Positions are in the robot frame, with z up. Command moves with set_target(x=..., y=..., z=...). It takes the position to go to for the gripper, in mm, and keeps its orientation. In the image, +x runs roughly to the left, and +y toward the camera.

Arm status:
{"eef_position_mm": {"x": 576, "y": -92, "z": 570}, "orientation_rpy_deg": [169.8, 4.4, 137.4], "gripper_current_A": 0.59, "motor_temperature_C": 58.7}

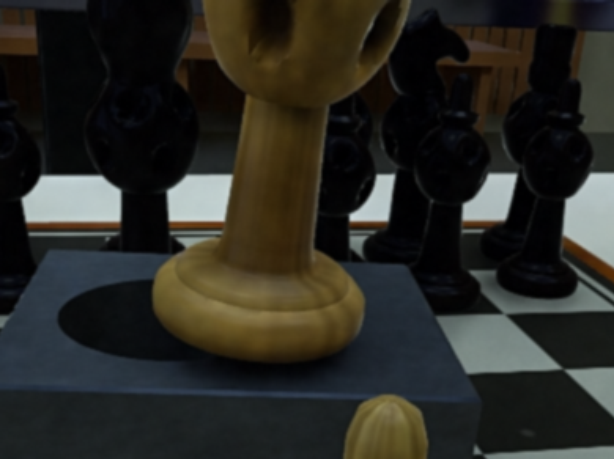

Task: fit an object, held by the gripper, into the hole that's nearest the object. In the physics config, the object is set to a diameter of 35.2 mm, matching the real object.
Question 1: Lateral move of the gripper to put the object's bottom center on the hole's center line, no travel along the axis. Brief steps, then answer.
Now at {"x": 576, "y": -92, "z": 570}
Move by {"x": 15, "y": -10, "z": 0}
x: 576 + 15 = 591
y: -92 - 10 = -102
z: 570 + 0 = 570
Answer: set_target(x=591, y=-102, z=570)
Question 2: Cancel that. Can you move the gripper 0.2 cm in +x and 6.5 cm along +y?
set_target(x=578, y=-27, z=570)
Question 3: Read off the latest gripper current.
0.59 A
